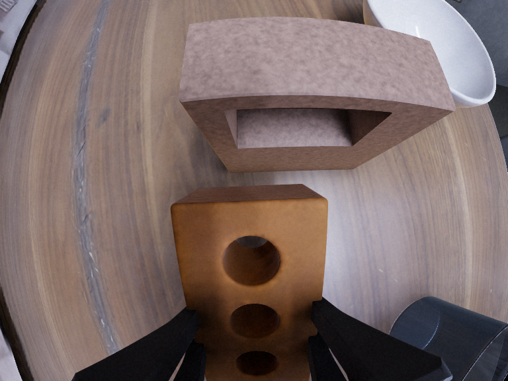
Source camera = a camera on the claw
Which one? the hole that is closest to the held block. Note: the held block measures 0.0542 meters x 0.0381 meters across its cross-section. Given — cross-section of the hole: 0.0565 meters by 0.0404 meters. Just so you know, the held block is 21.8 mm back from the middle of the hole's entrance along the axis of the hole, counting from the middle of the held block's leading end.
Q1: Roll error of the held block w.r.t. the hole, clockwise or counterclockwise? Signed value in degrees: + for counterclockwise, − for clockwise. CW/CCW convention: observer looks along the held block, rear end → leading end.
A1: -1
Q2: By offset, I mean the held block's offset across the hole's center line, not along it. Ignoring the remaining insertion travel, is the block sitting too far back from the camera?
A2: Yes.
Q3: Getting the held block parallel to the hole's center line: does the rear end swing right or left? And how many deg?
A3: 1° right
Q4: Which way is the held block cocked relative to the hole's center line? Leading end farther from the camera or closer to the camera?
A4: closer
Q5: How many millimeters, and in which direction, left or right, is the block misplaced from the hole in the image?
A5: 23.3 mm, left
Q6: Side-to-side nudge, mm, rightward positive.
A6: 23.3 mm
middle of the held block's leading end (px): (249, 191)
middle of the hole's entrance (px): (304, 131)
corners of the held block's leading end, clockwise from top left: (169, 203), (195, 187), (304, 183), (328, 197)
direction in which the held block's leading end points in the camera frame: [-0.04, -0.99, -0.15]
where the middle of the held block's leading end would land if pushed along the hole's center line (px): (247, 140)
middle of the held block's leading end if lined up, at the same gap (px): (309, 186)
